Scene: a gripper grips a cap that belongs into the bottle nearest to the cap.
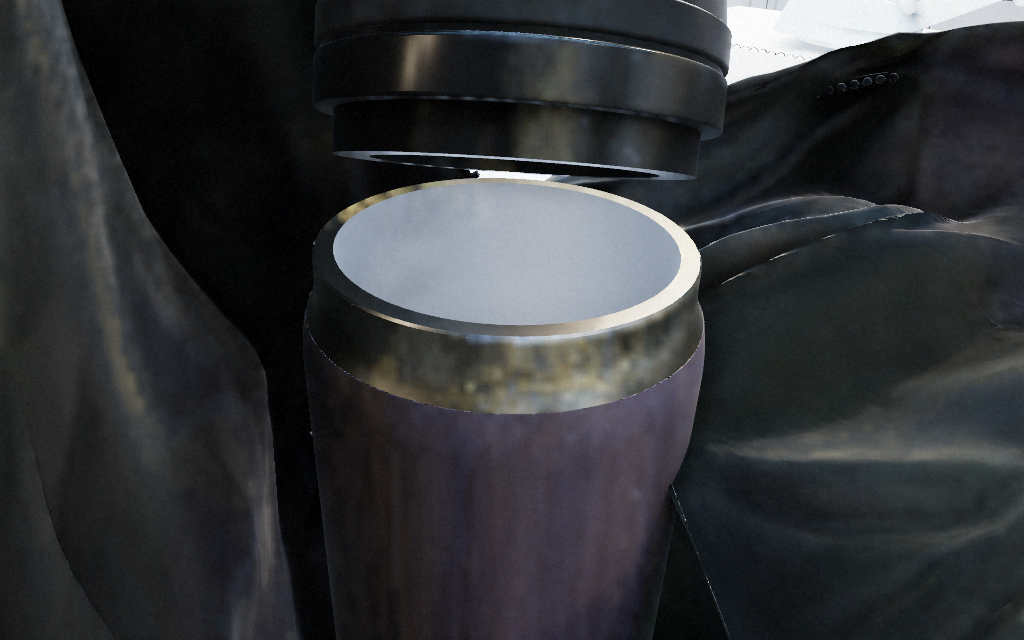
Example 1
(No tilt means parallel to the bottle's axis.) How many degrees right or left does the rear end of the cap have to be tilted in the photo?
2° left.
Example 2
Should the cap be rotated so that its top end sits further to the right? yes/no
no
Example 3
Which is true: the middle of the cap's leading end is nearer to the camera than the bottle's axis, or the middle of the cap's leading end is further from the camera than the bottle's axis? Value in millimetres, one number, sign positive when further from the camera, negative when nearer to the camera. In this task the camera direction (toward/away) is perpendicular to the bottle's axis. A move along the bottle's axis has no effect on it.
+0.2
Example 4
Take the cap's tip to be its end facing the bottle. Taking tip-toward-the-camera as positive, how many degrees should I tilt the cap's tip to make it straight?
-20 degrees
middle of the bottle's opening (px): x=508, y=240
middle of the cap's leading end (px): x=514, y=167
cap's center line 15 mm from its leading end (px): x=519, y=87
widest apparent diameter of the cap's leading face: 365 px
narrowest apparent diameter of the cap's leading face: 16 px
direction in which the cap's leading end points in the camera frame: [-0.07, 0.99, 0.16]
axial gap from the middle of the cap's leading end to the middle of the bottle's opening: 15.5 mm
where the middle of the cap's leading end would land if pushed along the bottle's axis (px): x=511, y=240
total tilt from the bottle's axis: 20 degrees
